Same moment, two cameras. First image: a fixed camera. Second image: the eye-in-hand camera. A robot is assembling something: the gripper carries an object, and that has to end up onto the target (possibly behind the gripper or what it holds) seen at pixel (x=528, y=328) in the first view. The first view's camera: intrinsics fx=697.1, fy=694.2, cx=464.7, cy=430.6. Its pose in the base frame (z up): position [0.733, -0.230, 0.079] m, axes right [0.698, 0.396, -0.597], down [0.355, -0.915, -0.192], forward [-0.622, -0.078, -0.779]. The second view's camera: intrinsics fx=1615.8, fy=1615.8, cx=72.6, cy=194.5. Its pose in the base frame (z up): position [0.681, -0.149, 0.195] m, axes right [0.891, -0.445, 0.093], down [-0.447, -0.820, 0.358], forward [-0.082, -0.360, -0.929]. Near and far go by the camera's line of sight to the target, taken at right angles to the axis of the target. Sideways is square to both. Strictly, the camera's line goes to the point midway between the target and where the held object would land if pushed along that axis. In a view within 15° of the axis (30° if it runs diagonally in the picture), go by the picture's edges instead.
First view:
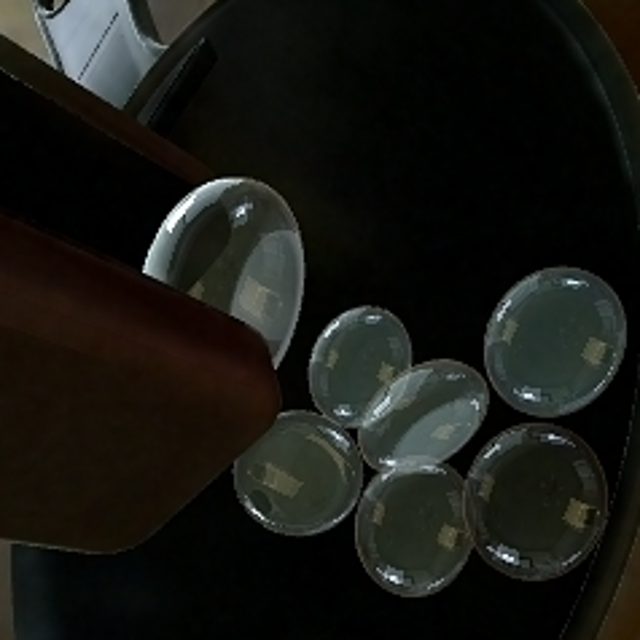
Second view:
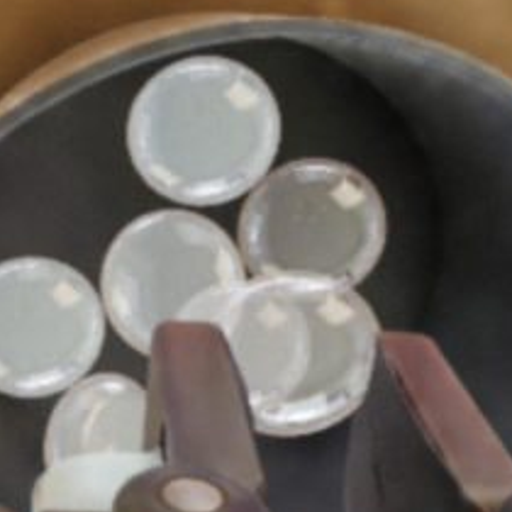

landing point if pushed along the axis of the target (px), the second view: (227, 218)
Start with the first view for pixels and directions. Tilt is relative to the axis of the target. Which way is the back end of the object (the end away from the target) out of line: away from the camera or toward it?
Away from the camera
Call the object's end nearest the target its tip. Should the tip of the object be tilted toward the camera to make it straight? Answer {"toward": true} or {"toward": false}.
{"toward": false}
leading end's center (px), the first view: (261, 306)
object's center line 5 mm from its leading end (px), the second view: (290, 363)
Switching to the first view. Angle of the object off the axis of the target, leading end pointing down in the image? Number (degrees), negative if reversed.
-7
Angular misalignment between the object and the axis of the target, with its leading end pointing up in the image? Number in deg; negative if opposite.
7
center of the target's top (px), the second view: (211, 146)
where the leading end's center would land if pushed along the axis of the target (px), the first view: (483, 395)
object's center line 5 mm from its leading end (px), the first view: (203, 290)
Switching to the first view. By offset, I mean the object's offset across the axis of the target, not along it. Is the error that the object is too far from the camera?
Yes
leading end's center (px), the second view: (284, 334)
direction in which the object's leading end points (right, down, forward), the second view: [-0.01, -0.51, 0.86]
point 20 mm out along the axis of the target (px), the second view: (243, 206)
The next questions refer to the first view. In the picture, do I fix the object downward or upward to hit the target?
Fix it upward in the picture.
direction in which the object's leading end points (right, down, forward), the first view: [0.73, 0.14, 0.67]
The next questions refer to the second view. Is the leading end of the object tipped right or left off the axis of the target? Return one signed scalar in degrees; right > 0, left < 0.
8
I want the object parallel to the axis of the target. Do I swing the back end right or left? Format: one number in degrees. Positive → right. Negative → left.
8
